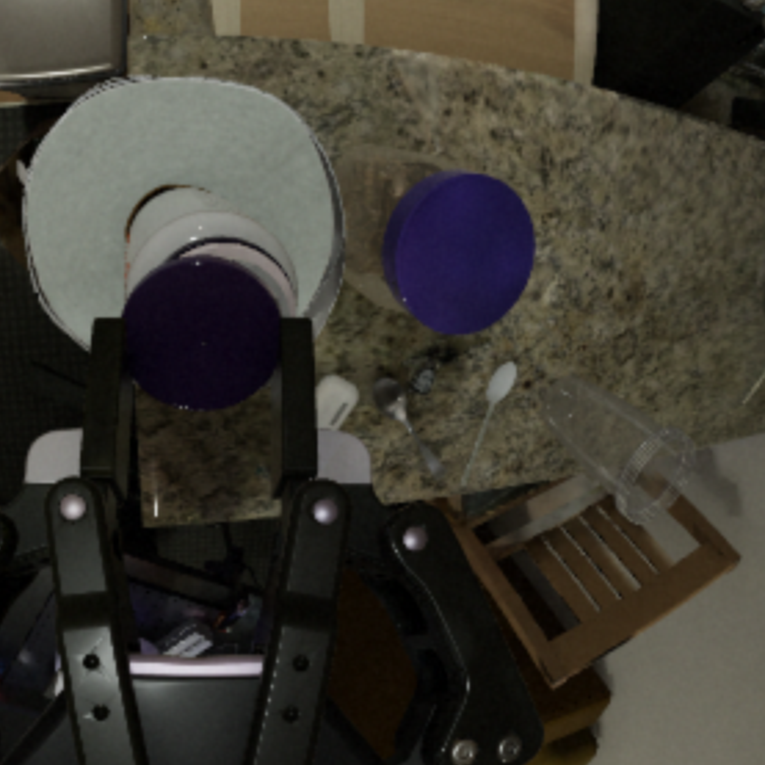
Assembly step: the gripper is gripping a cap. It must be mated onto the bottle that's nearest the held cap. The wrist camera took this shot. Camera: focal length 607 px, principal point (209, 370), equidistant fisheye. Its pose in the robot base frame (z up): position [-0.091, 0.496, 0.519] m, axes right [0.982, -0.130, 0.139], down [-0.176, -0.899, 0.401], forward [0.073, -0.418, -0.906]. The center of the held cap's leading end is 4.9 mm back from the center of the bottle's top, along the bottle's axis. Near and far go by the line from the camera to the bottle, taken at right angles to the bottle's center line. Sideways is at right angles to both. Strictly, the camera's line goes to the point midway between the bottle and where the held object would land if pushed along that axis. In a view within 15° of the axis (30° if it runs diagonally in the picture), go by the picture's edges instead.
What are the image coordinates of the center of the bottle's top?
(226, 323)
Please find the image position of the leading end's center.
(201, 332)
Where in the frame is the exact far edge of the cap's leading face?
(230, 397)
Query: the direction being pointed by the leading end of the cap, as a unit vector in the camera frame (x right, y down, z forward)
[-0.01, -0.46, 0.89]
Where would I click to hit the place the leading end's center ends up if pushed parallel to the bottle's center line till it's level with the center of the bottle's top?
(198, 325)
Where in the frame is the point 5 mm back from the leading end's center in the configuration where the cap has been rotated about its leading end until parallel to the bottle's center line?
(204, 339)
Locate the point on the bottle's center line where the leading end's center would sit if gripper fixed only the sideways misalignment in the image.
(229, 330)
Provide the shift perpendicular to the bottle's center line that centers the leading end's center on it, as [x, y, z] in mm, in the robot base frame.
[6.6, -0.9, 0.0]
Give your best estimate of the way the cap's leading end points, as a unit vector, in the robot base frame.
[0.14, 0.05, -0.99]
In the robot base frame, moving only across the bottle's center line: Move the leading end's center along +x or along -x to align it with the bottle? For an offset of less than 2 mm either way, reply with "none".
+x
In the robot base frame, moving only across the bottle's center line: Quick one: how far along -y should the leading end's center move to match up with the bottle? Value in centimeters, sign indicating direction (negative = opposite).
0.1
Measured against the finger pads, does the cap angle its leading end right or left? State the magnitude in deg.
Unclear from this view: probably between 18 deg left and 13 deg right. A closer look or another angle would help.
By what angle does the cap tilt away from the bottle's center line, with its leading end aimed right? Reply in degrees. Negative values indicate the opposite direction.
8
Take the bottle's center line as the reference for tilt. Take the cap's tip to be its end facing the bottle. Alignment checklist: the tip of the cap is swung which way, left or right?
right
